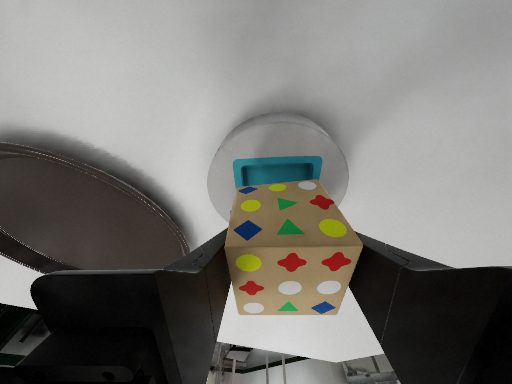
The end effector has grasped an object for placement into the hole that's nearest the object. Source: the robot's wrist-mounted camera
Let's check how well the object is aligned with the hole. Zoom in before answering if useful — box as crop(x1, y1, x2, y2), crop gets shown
crop(160, 140, 380, 360)
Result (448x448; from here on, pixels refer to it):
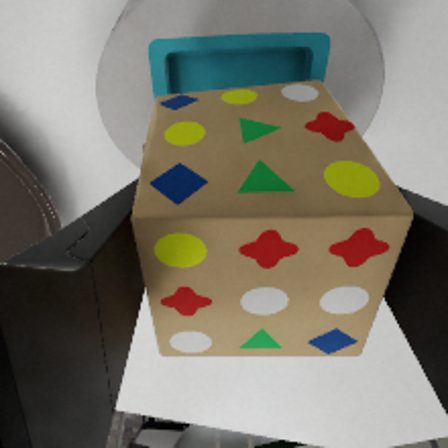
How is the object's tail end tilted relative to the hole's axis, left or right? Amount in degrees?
Right, 1°
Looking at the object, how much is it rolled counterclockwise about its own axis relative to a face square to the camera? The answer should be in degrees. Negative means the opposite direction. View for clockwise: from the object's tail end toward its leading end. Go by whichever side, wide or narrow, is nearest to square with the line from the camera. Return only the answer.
-4
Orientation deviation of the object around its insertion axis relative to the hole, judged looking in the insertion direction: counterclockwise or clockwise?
counterclockwise
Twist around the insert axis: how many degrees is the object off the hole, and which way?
3°, counterclockwise
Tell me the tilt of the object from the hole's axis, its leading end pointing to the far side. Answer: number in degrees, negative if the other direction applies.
+7
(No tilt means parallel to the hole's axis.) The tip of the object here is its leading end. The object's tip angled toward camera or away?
away
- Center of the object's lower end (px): [241, 151]
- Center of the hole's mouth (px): [236, 109]
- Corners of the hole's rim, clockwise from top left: [160, 52], [315, 44], [298, 155], [176, 159]
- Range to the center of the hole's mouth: 14.9 cm
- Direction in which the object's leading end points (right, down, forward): [0.02, -0.50, 0.87]
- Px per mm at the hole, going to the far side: 1.8
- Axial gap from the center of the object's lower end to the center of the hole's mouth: 25.1 mm
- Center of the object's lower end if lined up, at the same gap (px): [241, 150]
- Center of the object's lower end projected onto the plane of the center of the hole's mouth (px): [236, 111]
